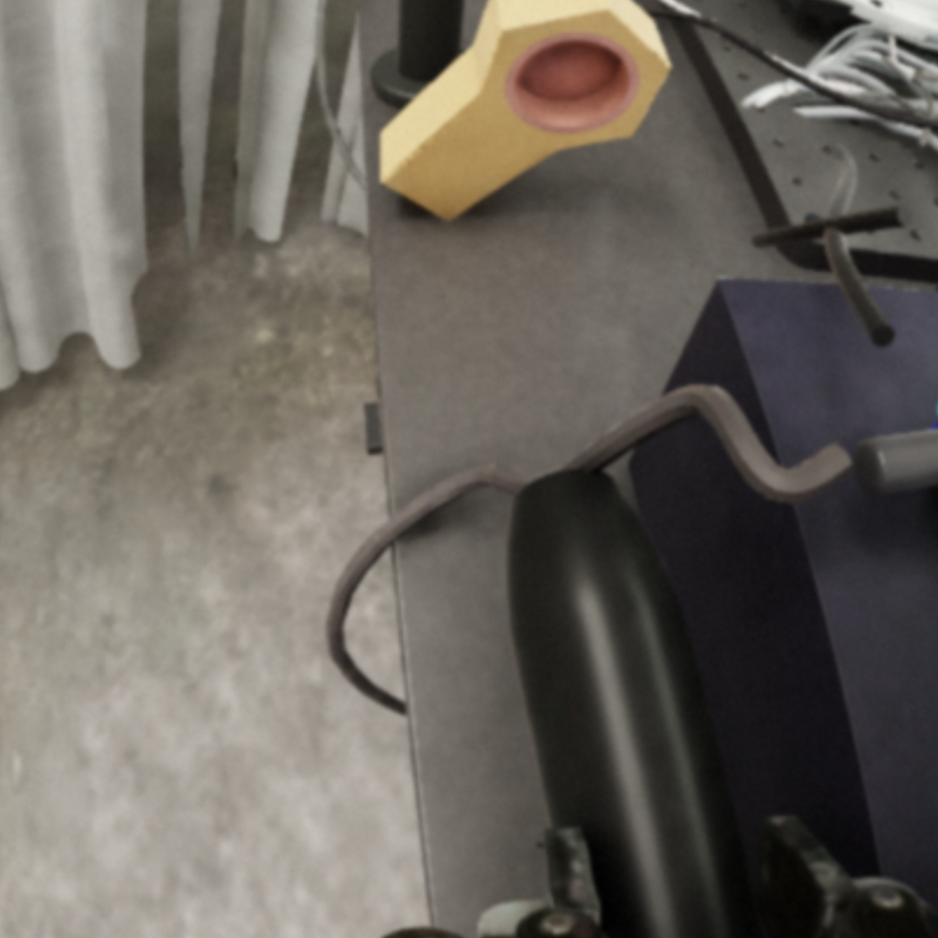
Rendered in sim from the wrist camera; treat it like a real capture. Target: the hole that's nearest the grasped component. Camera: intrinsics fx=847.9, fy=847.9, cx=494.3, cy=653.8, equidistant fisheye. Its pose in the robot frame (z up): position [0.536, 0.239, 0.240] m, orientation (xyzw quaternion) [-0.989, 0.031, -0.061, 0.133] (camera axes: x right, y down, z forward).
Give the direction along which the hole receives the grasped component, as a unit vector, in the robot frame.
[0.00, 1.00, 0.00]
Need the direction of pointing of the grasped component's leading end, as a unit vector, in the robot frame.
[-0.12, 0.99, -0.03]
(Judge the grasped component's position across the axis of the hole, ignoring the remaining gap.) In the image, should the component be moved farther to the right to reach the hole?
Yes
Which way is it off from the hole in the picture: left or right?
Left
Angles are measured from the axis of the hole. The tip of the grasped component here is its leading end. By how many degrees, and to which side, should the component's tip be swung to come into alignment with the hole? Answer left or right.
7 degrees, right
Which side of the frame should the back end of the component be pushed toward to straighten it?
Left
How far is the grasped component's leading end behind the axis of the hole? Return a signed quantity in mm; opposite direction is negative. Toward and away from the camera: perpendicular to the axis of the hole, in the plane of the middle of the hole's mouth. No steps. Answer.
0
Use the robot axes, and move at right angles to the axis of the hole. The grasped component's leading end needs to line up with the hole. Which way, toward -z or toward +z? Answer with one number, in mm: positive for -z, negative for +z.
-7
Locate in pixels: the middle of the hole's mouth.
[572, 85]
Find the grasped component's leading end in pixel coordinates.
[561, 490]
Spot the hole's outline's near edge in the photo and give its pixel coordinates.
[565, 40]
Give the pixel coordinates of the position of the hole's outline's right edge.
[629, 77]
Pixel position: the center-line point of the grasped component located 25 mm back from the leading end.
[586, 587]
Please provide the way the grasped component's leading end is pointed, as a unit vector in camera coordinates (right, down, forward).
[-0.20, -0.94, 0.27]
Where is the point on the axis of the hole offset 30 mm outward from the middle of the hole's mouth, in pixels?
[585, 141]
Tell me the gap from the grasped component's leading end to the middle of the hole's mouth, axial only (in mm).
148 mm
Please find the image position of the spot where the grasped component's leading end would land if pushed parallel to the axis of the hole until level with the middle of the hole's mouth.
[507, 96]
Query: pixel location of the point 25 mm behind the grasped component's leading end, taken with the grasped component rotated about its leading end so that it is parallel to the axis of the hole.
[572, 590]
